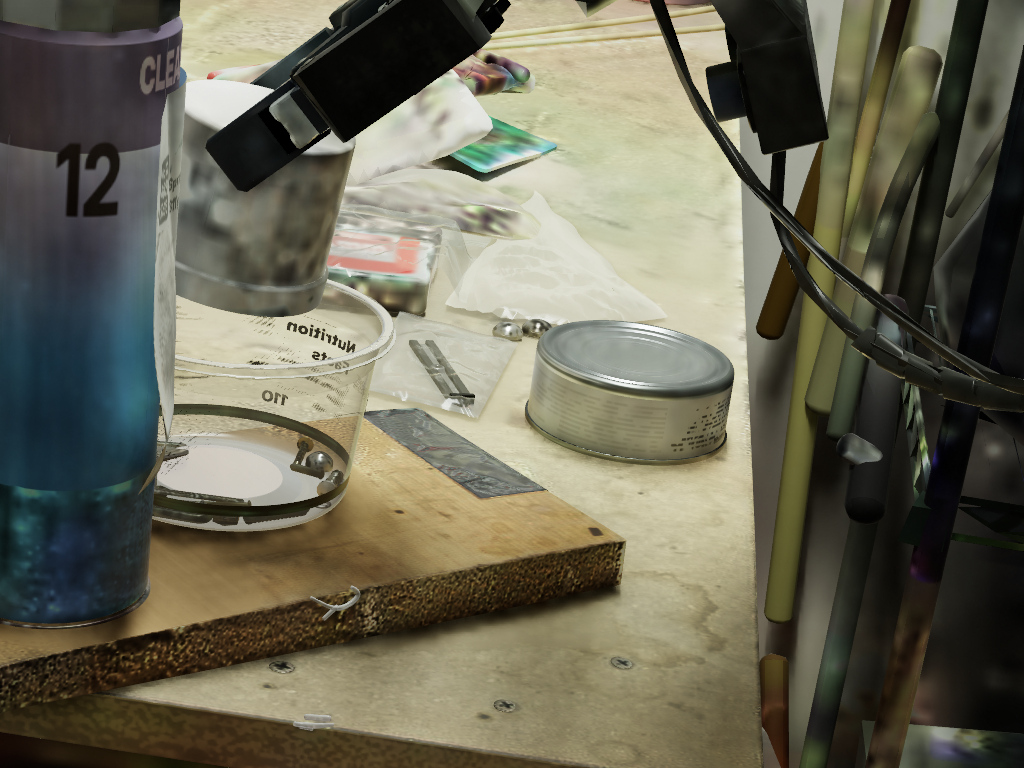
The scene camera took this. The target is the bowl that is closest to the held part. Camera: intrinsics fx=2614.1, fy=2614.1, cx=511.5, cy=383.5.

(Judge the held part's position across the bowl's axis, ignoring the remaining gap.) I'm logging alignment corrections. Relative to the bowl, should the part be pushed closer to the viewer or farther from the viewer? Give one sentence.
It should be pushed farther from the viewer.
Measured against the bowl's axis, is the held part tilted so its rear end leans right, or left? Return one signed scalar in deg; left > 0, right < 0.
-9
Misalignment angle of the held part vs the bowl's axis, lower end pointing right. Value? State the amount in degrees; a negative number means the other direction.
-9
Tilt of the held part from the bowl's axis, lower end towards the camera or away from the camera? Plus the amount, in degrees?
Away, 3°
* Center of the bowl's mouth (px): [232, 310]
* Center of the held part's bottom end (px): [223, 271]
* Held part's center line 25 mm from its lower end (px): [241, 206]
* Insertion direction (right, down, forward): [-0.13, 0.93, 0.34]
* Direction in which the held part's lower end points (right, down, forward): [-0.29, 0.88, 0.37]
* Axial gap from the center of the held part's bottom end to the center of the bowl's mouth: 1.75 cm
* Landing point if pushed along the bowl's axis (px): [219, 318]
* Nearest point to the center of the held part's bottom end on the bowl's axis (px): [236, 264]
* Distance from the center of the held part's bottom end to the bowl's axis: 1.10 cm
